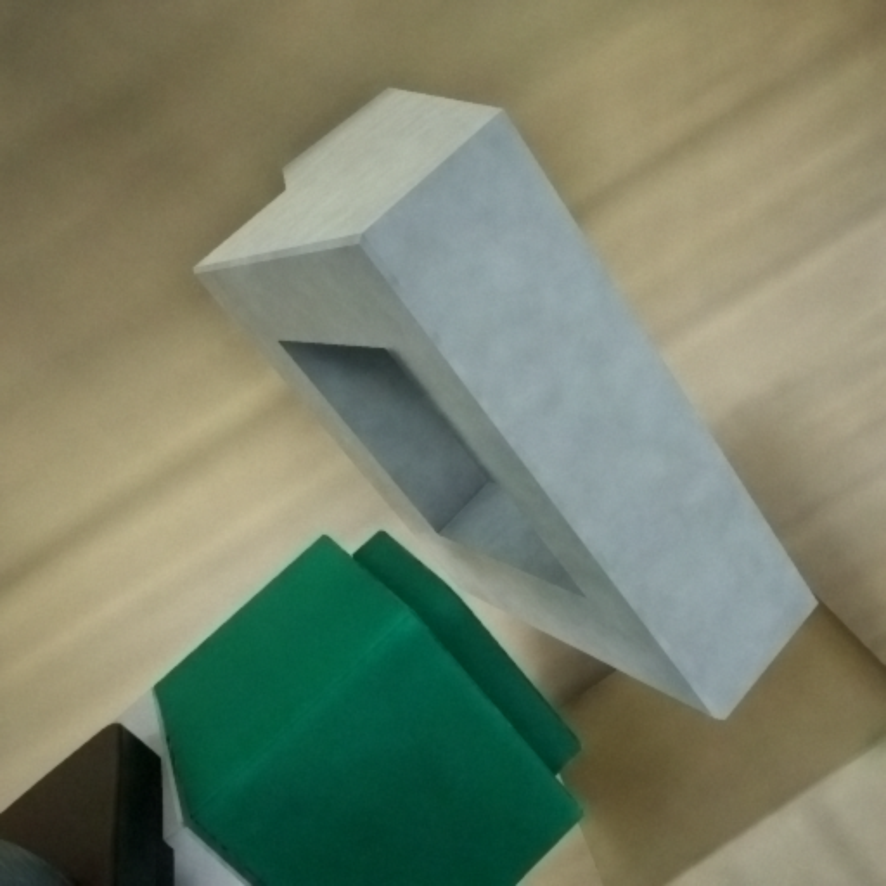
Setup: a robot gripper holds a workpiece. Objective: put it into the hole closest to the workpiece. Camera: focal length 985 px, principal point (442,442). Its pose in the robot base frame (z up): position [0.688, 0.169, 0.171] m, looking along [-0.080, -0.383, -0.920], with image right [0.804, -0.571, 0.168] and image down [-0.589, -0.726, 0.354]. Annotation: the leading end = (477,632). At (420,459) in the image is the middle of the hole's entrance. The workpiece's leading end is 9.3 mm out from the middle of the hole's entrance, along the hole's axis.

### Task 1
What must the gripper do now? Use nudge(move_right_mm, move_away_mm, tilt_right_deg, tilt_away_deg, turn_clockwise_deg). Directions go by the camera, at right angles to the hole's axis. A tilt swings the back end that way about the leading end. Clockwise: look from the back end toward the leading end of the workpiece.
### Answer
nudge(-18.6, -3.0, 4, -6, 2)

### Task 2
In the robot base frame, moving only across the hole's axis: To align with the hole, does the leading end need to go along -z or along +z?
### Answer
-z

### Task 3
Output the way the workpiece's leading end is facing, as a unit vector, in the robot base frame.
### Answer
[0.97, -0.01, -0.26]

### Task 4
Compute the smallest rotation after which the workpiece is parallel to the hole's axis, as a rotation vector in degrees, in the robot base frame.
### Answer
[0, 7, 1]

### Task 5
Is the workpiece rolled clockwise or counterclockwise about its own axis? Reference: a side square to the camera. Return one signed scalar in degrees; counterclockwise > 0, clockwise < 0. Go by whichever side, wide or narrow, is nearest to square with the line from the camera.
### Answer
-30
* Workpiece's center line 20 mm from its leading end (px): (346,754)
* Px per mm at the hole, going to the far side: 2.2
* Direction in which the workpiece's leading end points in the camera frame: [0.74, -0.65, 0.16]
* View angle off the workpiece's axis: 86°
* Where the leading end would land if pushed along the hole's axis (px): (530,574)
